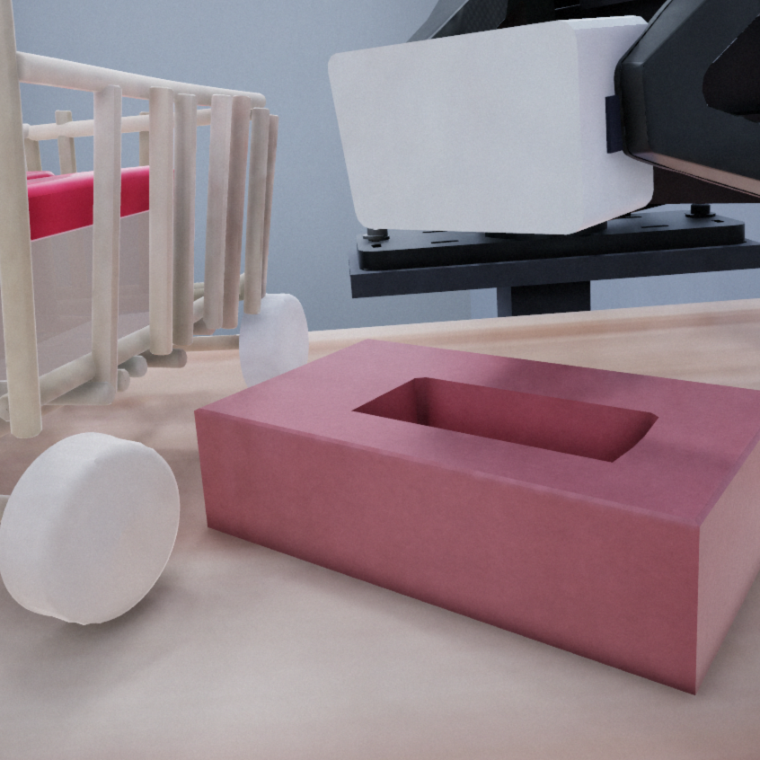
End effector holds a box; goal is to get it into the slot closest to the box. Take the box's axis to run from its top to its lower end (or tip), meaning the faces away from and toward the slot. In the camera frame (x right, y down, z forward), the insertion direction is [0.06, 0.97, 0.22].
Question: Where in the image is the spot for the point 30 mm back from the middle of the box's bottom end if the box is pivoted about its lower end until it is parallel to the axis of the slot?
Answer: (489, 43)

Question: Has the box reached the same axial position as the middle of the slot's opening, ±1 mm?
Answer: no

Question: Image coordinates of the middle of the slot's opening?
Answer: (502, 412)

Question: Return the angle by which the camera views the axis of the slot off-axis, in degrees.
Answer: 70°

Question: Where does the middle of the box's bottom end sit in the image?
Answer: (495, 221)

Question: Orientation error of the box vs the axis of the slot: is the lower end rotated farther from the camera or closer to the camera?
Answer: farther

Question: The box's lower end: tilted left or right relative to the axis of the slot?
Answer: right

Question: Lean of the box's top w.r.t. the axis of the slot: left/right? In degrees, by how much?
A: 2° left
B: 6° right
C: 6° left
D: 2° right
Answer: A

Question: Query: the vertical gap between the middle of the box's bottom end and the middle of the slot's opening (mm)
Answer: 36 mm

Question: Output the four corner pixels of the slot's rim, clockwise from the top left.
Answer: (351, 410), (418, 376), (666, 414), (616, 463)

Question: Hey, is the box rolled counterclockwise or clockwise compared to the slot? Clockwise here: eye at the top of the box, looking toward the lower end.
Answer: clockwise

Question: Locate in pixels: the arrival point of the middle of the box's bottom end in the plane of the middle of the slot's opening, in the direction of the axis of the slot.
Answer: (501, 412)

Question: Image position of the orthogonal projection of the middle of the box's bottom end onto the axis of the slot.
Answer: (496, 221)

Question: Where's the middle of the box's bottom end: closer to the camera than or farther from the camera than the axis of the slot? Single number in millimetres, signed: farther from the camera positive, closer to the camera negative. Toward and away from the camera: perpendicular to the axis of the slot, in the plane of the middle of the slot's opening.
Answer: 0

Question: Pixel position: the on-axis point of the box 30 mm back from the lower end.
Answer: (482, 44)

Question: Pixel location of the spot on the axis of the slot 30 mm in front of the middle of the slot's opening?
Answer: (497, 253)

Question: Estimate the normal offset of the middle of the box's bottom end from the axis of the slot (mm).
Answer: 0 mm
